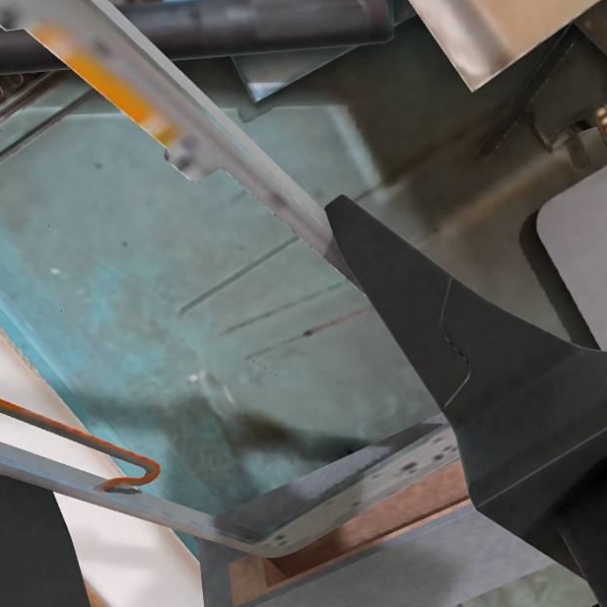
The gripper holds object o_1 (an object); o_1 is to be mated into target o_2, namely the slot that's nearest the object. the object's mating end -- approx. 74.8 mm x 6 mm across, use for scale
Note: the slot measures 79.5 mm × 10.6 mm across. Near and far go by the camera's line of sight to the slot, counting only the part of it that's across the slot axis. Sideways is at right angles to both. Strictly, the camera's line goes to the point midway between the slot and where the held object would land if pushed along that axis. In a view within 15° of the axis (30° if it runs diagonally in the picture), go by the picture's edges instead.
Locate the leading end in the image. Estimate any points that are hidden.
(393, 483)

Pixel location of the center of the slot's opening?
(400, 509)

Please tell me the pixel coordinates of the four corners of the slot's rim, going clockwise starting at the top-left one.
(261, 553), (536, 430), (552, 462), (266, 588)

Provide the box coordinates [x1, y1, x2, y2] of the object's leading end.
[282, 403, 516, 556]

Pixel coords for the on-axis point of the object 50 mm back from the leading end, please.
(278, 420)

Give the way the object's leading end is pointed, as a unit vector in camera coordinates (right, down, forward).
[0.50, 0.39, 0.78]

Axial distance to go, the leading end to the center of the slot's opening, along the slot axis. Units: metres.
0.0095 m

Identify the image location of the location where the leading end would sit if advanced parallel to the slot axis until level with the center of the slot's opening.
(406, 501)

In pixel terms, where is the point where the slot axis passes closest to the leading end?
(387, 491)

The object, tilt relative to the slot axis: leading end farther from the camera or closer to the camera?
Farther

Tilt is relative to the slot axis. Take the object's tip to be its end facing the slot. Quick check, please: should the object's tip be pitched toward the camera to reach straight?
Yes

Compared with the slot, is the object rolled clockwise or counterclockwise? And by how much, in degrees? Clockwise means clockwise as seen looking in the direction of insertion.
Counterclockwise, 0.3 degrees

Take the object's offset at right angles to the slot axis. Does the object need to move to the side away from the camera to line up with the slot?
No
